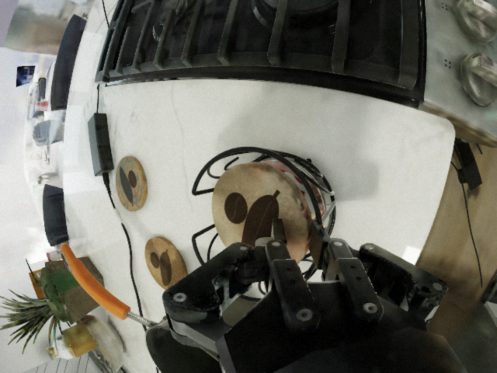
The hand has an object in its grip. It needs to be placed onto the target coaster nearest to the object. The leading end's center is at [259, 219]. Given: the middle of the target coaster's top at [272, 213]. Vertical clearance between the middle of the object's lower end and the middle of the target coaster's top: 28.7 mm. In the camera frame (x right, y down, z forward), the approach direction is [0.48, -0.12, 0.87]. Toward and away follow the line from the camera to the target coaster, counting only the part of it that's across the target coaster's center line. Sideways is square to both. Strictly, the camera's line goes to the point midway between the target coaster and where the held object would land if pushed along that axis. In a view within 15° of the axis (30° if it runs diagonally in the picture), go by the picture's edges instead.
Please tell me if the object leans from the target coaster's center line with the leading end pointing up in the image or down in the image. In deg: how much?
0.0°
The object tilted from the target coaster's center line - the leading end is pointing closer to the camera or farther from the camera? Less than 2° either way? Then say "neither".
Closer
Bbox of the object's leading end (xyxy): [218, 162, 312, 269]
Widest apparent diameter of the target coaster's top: 103 px
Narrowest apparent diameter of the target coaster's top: 93 px
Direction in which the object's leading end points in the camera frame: [0.62, -0.22, 0.76]
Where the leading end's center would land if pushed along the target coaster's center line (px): [272, 212]
